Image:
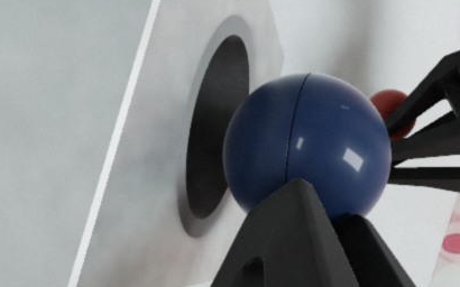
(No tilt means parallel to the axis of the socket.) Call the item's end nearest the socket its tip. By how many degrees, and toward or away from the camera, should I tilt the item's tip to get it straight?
4.9 degrees, toward the camera.

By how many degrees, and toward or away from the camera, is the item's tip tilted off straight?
4.9 degrees, away from the camera.

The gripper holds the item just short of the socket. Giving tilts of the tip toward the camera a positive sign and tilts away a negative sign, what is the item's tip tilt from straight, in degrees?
-4.9°

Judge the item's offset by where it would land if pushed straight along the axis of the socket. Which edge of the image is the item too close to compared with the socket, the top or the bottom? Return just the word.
bottom

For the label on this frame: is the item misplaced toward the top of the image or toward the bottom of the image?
Bottom

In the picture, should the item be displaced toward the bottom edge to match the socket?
No

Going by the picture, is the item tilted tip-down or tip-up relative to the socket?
tip-down

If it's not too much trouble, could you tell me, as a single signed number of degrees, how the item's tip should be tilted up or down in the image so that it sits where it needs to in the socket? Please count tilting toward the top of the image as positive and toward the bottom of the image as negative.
+4.9°

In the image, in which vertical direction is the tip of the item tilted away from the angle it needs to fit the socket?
Down
